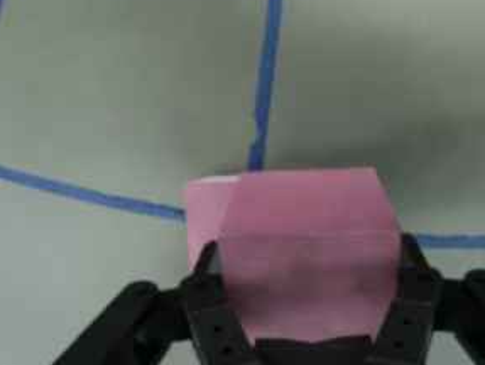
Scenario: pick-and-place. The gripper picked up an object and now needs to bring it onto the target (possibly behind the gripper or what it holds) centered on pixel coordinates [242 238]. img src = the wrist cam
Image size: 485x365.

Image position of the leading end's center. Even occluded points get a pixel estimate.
(308, 226)
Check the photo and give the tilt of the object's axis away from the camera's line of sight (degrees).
29 deg
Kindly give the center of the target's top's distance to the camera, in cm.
21.8 cm
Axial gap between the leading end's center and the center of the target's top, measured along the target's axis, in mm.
Can't tell exactly when looking along the axis: roughly 5 to 27 mm. A side view would settle it.
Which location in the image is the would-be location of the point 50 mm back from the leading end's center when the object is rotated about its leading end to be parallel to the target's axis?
(311, 252)
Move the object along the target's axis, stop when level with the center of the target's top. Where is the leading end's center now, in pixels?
(308, 220)
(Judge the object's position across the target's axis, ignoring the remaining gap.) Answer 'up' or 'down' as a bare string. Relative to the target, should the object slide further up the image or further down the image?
down
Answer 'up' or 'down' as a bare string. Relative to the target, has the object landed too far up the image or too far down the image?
up
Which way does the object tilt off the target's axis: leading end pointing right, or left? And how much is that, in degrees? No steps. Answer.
0 deg
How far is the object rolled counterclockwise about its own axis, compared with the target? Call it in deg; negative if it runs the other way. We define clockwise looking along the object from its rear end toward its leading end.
-2
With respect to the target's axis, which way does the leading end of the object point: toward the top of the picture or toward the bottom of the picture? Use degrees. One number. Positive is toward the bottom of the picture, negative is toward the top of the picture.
-18
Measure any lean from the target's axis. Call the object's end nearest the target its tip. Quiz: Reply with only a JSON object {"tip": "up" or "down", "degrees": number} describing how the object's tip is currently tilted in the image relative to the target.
{"tip": "up", "degrees": 18}
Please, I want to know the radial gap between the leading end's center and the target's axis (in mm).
34.7 mm
